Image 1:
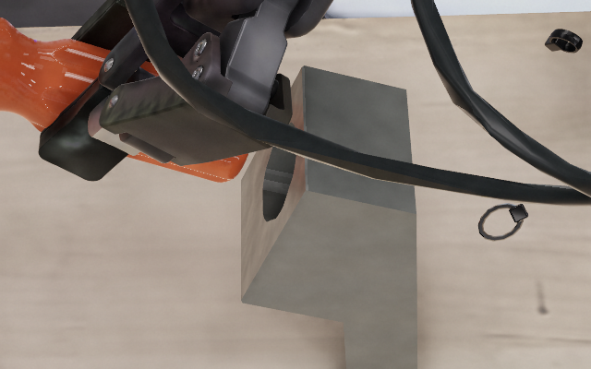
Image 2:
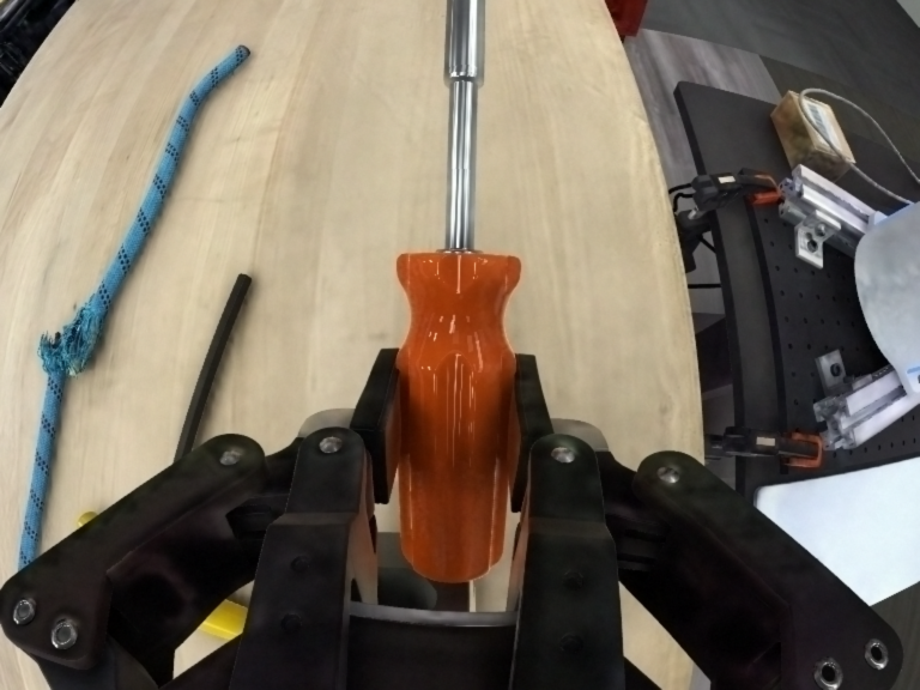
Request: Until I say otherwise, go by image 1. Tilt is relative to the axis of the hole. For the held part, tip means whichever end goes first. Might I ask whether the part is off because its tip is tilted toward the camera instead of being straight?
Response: Yes
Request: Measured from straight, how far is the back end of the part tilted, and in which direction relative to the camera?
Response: 2°, away from the camera
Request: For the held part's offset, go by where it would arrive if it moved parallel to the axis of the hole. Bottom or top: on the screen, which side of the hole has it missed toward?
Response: top
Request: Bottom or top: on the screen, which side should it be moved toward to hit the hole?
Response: bottom
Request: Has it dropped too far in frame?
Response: No
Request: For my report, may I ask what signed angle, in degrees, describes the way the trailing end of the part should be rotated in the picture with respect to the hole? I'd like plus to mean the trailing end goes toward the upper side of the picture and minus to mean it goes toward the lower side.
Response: -4°
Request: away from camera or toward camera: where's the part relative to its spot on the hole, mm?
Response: away from camera, 21 mm
